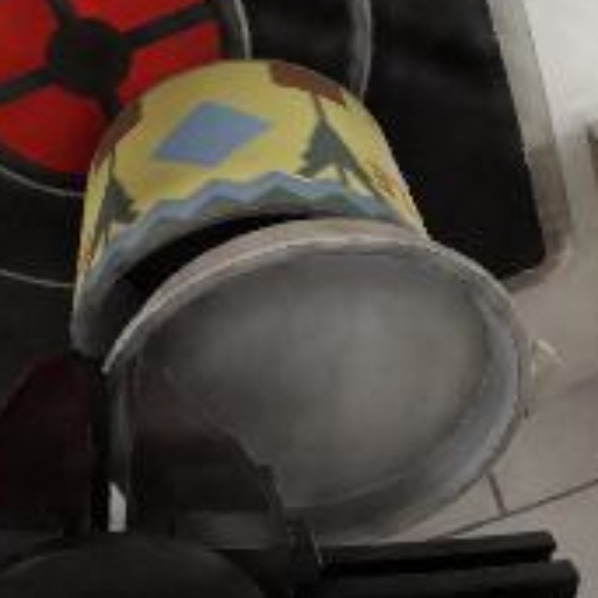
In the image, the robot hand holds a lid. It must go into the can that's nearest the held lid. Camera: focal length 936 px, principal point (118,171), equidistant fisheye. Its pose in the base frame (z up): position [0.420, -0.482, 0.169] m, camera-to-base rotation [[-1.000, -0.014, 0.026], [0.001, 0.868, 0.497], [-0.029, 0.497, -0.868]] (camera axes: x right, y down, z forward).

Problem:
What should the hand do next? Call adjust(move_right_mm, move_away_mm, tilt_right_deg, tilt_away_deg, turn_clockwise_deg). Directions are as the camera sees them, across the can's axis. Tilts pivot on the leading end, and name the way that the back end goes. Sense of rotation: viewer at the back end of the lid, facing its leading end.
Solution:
adjust(-6.3, 2.9, -1, 0, 0)

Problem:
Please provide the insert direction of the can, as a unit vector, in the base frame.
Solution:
[0.00, 0.00, -1.00]

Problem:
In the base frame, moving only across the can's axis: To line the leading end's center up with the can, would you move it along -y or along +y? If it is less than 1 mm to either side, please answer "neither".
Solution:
+y

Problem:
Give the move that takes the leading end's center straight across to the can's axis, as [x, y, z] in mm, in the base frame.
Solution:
[5.5, 4.2, 0.0]

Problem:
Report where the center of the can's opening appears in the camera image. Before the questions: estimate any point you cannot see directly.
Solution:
(267,372)

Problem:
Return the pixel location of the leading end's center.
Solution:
(309,378)

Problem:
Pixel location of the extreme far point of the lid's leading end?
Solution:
(326,497)

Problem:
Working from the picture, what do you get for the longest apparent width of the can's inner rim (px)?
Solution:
368

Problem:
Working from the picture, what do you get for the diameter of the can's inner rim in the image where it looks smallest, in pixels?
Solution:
272

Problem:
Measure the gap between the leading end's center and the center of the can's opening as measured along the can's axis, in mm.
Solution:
6

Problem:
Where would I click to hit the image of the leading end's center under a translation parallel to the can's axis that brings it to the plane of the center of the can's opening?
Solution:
(304,351)

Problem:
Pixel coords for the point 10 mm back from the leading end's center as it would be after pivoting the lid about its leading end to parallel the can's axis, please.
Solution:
(318,425)
